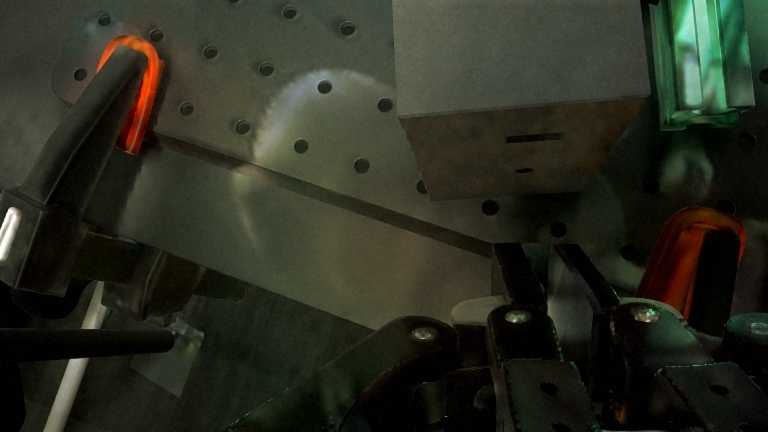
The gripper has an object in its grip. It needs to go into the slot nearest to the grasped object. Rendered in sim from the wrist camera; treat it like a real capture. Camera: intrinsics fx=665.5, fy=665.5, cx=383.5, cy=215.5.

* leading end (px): [528, 244]
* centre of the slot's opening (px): [533, 138]
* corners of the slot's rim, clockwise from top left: [507, 136], [561, 132], [559, 139], [506, 143]
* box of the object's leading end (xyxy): [506, 242, 550, 246]
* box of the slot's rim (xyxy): [506, 132, 561, 143]
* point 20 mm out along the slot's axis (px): [540, 214]
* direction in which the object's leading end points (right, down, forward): [-0.02, -0.97, 0.23]
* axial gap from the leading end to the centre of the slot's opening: 26.7 mm
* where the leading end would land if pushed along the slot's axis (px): [520, 146]

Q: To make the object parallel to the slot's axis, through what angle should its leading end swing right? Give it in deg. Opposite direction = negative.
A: 0

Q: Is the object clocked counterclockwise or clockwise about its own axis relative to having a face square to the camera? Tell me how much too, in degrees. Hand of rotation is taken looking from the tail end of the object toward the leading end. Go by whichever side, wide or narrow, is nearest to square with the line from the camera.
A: clockwise, 16 deg

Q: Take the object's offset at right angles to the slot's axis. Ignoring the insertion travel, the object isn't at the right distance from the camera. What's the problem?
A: It's too far from the camera.

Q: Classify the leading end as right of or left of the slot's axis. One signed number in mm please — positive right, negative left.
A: -3.6

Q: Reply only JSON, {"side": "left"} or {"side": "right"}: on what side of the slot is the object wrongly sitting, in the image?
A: {"side": "left"}

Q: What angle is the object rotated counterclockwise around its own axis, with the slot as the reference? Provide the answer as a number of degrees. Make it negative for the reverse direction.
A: -12

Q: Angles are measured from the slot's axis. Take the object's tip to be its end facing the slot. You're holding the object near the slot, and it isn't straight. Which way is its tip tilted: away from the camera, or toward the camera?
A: away

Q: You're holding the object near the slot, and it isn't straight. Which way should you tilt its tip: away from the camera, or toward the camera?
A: toward
